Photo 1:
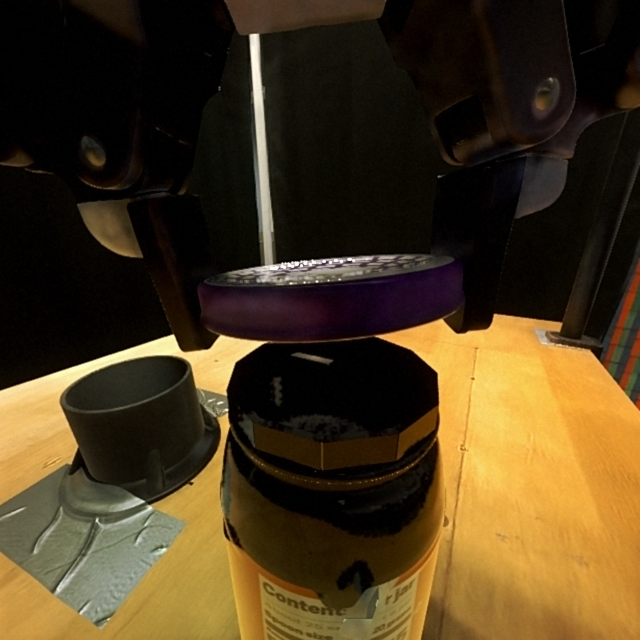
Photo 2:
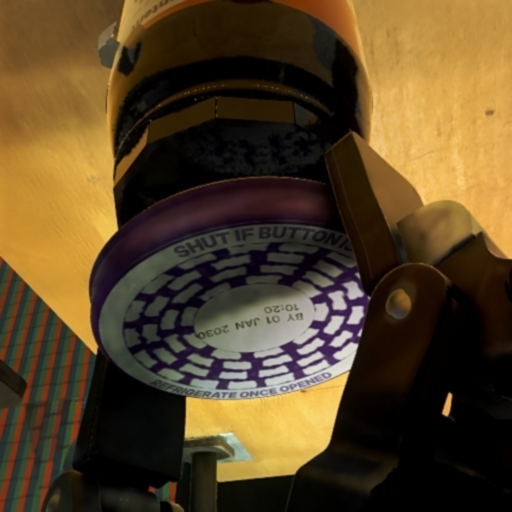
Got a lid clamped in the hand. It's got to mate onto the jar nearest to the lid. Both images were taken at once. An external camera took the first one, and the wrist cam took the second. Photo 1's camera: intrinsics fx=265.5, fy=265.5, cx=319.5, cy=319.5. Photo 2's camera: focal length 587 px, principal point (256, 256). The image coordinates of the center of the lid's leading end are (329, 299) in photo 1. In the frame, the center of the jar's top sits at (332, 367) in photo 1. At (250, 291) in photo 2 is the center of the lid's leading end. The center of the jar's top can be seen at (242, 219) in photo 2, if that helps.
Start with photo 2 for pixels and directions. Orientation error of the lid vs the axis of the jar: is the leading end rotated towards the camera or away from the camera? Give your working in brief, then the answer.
If it were straight, the lid would be seen about 55° from end-on
It's seen about 54° from end-on
Its tail end leans 55 - 54 = 1° towards the camera, so its leading end points away from the camera
Final answer: away

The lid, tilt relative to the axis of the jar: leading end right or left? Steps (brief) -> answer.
Leading end at (250, 291)
10 mm back along its center line: (256, 331)
If it were straight, that would be at (251, 332)
The difference has a component of 4.4 px right
At about 4.92 px/mm, that's 4.4 / 4.92 = 0.9 mm
Its tail end leans asin(0.9 / 10) = 5° that way, so its leading end points left
Final answer: left
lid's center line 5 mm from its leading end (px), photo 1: (327, 281)
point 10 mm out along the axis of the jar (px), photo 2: (242, 253)
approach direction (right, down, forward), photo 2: [-0.02, -0.79, 0.62]
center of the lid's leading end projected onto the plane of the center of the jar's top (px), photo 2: (249, 219)
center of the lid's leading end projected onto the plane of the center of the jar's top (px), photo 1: (328, 365)

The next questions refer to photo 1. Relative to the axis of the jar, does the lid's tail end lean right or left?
left

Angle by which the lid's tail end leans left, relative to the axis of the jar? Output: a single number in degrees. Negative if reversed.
+5
